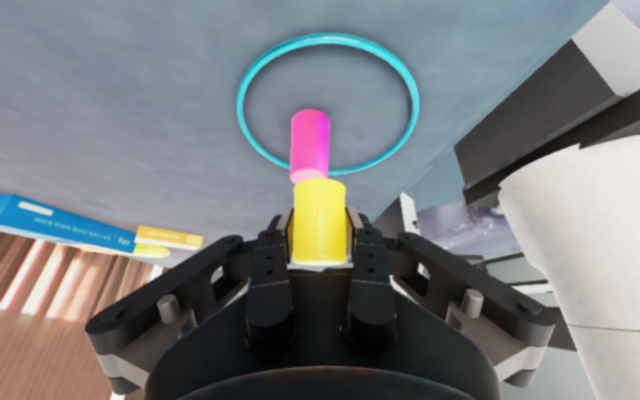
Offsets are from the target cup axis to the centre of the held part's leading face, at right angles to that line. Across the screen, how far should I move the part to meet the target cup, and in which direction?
8.2 mm to the left
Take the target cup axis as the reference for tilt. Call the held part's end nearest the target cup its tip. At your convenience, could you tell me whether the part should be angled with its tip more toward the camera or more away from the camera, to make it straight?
Away
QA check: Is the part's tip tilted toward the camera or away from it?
The tip is tilted 3.8° toward the camera.
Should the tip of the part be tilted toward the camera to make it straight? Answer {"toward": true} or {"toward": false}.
{"toward": false}
